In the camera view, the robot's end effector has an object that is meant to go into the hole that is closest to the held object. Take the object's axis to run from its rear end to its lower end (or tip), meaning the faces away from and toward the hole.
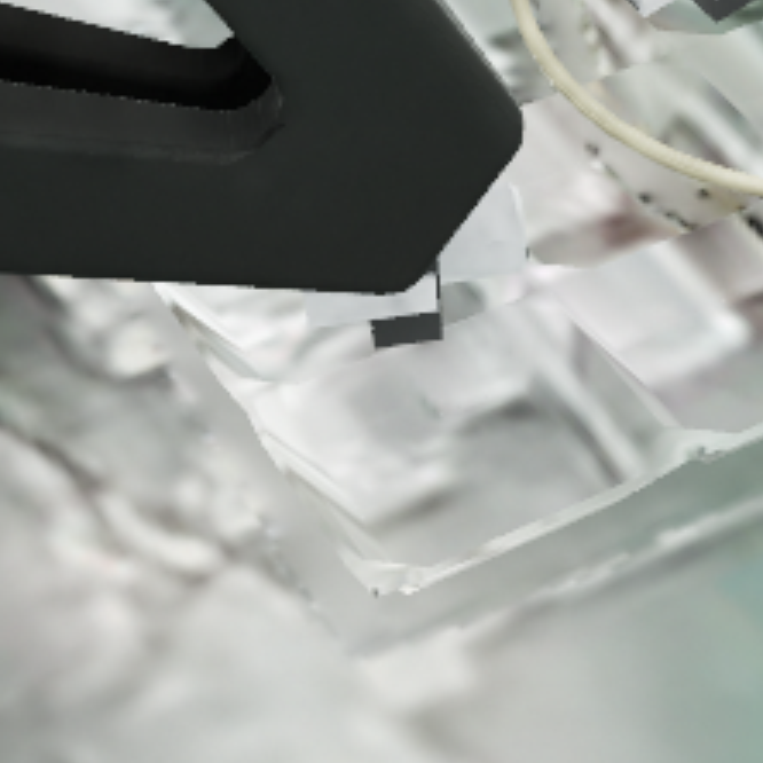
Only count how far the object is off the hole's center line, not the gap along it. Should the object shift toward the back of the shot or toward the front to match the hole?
Toward the front

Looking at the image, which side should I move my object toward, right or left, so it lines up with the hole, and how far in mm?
Right, 4.2 mm

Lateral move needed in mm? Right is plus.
4.2 mm

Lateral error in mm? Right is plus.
-4.2 mm
